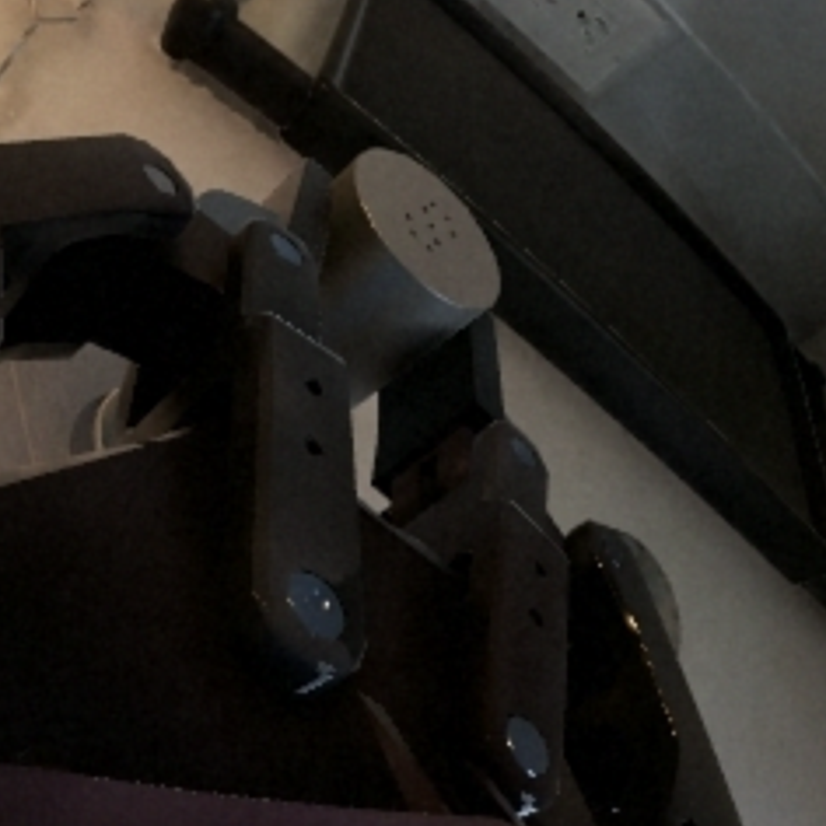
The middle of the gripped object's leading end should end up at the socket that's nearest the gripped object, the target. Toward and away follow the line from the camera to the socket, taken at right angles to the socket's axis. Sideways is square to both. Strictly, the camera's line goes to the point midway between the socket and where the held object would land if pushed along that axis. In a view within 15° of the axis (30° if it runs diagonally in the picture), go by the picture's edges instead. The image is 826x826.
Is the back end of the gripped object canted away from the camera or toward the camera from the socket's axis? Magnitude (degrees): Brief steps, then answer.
Leading end at (161, 454)
50 mm back along its center line: (314, 326)
If it were straight, that would be at (312, 327)
The difference has a component of 2.6 px away from the camera
At about 3.27 px/mm, that's 2.6 / 3.27 = 0.8 mm
Its back end leans asin(0.8 / 50) = 1° that way, so its leading end points toward the camera
So: 1° away

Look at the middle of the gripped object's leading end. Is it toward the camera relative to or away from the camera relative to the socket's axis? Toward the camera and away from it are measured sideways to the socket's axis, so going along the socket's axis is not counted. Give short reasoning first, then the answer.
Leading end at (161, 454), socket at (145, 466)
Gap along the axis ≈ 2.6 mm
Pushed straight in, it lands at (155, 460)
Its miss has a component of 11.1 px away from the camera
Scale that way ≈ 3.51 px/mm
Offset = 11.1 / 3.51 = 3.2 mm
So: away

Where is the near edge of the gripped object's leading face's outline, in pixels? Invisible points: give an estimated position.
(115, 493)

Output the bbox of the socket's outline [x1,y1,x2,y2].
[69, 391, 216, 545]

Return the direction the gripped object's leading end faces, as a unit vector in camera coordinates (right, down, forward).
[-0.58, 0.49, 0.65]
